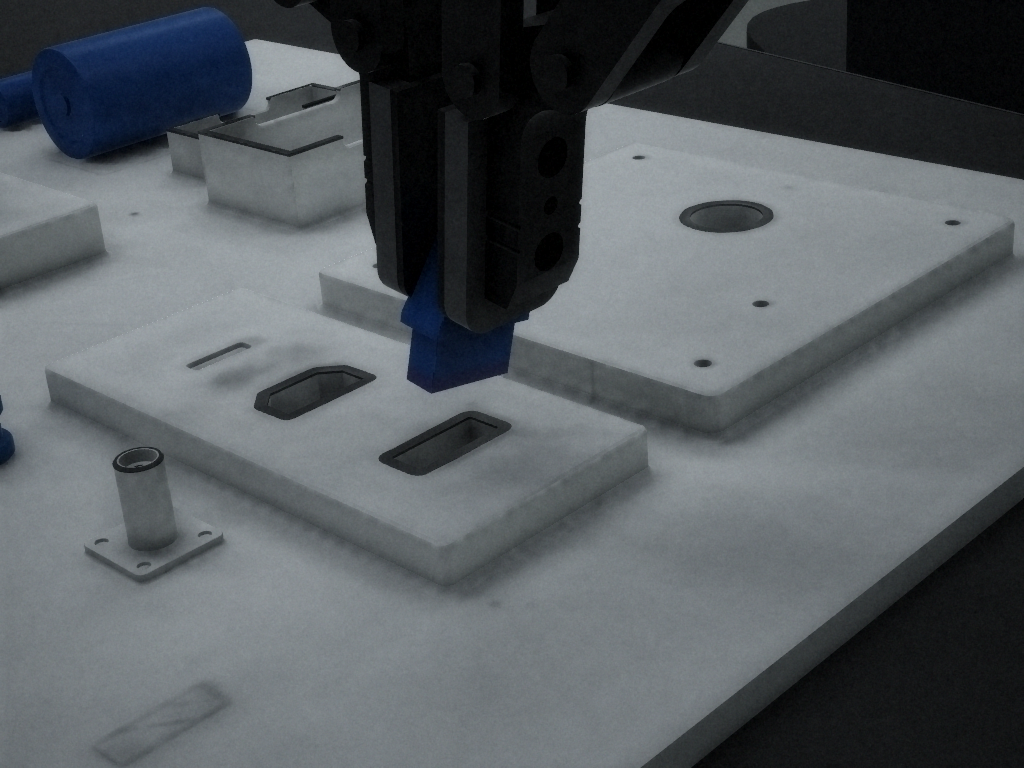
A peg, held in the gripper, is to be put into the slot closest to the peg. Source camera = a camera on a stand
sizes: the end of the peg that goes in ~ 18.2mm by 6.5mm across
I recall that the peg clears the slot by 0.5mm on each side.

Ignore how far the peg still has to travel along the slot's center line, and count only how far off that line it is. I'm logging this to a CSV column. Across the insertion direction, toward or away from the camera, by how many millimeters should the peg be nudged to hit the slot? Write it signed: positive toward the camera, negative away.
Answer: -0.7
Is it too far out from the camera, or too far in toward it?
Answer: Too far in toward the camera, 0.7 mm.
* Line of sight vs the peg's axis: 66°
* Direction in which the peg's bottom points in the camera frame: [-0.14, 0.90, 0.41]
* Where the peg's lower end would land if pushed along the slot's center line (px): (463,442)
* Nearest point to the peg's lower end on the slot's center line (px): (439,375)
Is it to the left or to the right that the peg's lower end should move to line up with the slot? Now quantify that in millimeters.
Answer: Left, 3.2 mm
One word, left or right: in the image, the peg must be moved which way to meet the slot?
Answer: left
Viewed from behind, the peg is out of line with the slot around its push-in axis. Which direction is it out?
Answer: Clockwise
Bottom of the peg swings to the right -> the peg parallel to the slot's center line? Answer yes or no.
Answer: Yes
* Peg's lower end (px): (457,375)
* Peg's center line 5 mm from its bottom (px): (461,349)
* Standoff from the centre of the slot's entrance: 12.7 mm
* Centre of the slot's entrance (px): (445,442)
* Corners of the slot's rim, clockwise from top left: (390,457), (469,416), (499,427), (420,469)
